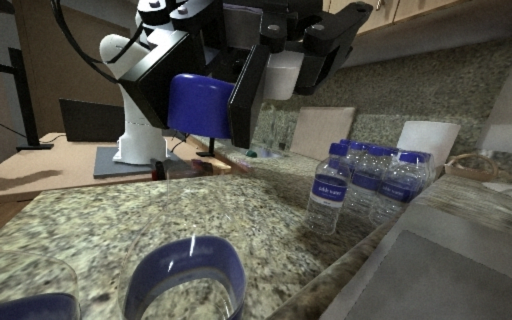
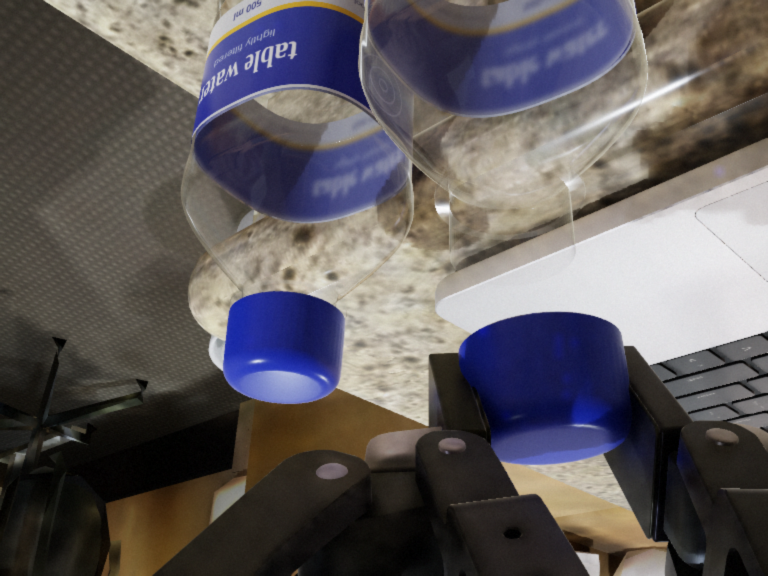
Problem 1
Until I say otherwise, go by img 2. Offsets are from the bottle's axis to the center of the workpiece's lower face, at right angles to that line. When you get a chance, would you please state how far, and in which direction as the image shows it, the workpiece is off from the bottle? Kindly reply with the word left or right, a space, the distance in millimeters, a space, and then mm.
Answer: right 4.2 mm

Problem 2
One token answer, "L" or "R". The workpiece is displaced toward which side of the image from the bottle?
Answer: R

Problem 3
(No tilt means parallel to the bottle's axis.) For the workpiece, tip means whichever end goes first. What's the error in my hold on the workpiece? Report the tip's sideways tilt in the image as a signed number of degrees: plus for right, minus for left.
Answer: -3°

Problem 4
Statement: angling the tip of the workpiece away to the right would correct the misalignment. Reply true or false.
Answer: true

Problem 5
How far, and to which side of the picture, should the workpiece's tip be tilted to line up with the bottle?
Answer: 3° to the right

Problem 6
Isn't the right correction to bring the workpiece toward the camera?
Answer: Yes

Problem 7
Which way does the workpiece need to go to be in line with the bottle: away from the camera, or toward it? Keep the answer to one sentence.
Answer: It needs to go toward the camera.

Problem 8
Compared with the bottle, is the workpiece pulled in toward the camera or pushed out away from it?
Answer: Pushed out
